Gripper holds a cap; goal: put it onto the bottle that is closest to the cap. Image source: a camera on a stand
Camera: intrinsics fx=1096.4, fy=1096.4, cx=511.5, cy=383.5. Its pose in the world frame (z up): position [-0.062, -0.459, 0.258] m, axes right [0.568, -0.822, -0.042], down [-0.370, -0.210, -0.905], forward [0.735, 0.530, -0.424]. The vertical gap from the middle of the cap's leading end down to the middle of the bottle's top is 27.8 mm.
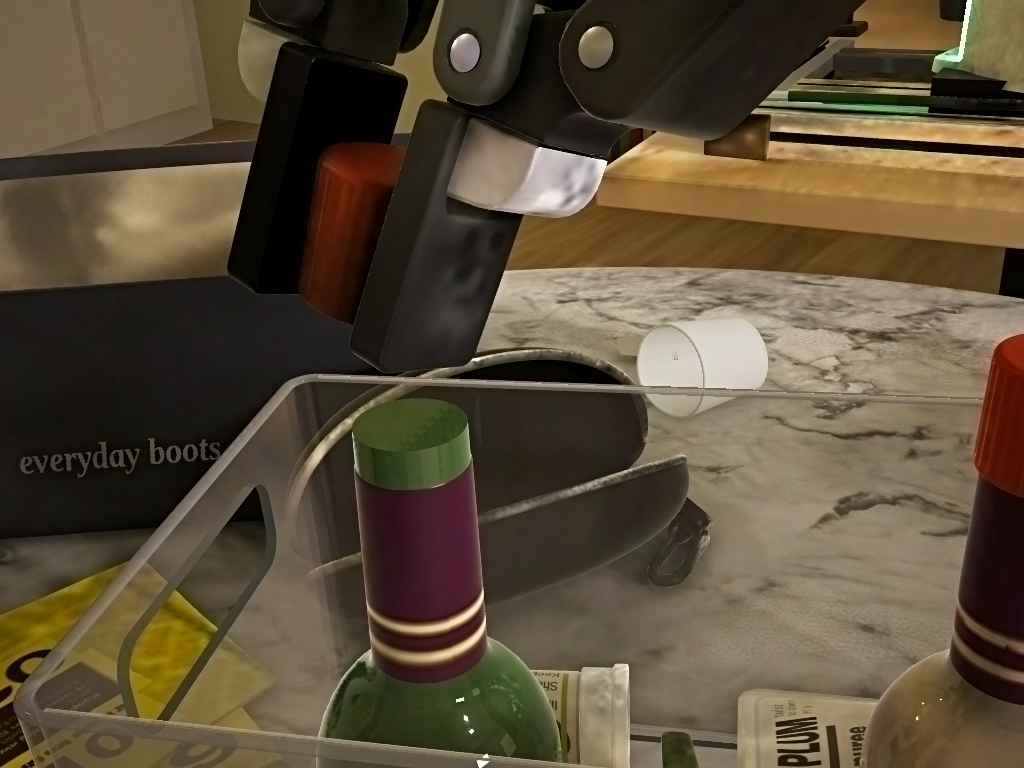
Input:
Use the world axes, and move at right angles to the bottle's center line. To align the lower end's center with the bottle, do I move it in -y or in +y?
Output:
+y

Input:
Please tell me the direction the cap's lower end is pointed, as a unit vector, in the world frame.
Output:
[-0.13, 0.23, -0.96]

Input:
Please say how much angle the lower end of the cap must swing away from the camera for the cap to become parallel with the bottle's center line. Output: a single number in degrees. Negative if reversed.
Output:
-3.2

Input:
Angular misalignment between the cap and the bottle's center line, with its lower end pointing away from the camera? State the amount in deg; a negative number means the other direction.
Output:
3.2

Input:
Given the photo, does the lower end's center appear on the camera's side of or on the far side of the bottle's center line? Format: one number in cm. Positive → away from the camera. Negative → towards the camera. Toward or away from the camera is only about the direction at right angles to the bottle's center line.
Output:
-1.1

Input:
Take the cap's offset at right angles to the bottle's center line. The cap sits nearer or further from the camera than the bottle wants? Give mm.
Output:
Nearer, 11 mm.

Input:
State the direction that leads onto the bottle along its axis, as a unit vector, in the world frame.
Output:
[0.00, 0.00, -1.00]

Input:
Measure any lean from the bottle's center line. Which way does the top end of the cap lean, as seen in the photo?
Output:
Right

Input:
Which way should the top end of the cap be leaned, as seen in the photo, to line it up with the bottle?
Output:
Left

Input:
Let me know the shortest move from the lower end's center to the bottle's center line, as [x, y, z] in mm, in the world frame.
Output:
[10.9, 4.8, 0.0]

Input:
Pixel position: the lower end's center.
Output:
x=374, y=299

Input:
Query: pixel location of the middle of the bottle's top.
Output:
x=409, y=423

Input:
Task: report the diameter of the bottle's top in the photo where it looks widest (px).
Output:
117 px

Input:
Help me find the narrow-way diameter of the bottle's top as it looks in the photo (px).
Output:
52 px

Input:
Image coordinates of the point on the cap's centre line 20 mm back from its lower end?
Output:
x=397, y=177

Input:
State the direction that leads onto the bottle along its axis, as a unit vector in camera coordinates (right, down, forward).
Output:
[0.04, 0.90, 0.42]

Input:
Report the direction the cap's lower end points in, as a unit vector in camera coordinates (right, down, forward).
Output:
[-0.22, 0.88, 0.43]

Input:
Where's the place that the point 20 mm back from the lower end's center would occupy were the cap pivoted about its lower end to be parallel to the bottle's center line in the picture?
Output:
x=361, y=173

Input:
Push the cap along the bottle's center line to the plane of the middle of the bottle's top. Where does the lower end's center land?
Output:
x=390, y=455
